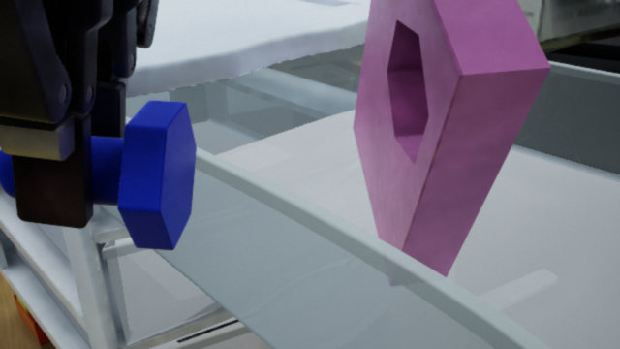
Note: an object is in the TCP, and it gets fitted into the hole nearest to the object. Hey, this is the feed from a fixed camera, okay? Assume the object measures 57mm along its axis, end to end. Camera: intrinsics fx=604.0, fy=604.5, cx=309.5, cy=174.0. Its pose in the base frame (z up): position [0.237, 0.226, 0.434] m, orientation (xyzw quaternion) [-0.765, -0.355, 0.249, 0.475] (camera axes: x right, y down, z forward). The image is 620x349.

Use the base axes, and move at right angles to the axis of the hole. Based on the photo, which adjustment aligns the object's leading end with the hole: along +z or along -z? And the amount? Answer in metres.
+z, 0.0200 m
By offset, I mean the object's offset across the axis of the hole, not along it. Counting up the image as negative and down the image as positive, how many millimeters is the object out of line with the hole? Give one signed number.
+21.4 mm
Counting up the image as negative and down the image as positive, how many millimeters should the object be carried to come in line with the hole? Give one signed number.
-21.4 mm
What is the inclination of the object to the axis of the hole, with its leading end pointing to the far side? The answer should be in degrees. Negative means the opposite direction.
-8.2
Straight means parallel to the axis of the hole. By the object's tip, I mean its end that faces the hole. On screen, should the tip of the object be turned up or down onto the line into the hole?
up
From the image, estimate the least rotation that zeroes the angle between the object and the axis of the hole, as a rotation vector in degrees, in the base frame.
[4, -3, 11]
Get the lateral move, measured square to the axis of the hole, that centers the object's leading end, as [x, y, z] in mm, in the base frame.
[-6.5, 3.9, 20.0]
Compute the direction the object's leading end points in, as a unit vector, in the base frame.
[0.66, 0.75, -0.09]
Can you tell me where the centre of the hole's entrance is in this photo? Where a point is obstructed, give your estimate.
(405, 91)
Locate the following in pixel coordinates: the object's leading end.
(180, 175)
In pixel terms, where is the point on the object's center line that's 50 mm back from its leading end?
(32, 166)
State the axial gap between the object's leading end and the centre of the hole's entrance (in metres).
0.0788 m
